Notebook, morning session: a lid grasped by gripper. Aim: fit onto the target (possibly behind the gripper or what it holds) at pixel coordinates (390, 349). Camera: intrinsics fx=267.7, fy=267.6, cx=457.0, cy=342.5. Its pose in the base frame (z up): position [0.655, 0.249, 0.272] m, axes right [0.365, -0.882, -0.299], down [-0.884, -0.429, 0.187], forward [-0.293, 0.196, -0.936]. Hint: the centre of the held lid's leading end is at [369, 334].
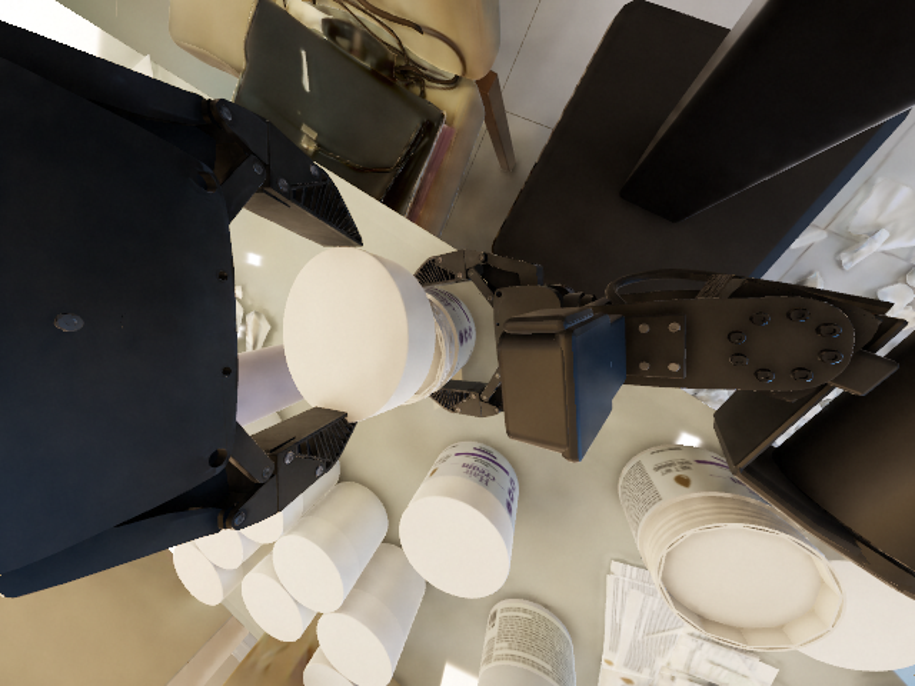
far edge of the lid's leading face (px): [320, 353]
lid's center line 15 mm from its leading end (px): [351, 335]
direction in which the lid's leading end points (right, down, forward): [0.43, -0.04, 0.90]
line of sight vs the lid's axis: 44 degrees
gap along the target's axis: 35 mm
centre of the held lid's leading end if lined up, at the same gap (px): [363, 360]
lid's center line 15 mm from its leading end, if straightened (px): [354, 338]
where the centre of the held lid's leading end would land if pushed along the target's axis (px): [396, 327]
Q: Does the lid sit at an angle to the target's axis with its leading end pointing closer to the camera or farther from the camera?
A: closer
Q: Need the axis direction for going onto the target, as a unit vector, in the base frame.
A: [0.00, 0.00, -1.00]
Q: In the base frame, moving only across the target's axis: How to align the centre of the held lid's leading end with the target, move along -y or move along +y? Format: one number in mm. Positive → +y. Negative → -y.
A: -1
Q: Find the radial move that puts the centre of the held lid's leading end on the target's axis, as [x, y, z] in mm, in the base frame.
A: [-19.3, -0.9, 0.0]
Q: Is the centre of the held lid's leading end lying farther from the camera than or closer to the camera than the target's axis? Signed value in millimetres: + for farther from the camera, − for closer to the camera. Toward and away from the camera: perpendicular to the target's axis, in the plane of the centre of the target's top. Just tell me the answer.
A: -12
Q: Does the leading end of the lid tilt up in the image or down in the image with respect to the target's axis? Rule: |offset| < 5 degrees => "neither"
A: down
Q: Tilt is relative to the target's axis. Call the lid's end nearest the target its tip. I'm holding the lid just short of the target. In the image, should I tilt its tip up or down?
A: Up
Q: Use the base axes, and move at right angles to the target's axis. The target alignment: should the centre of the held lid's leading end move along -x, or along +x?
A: -x
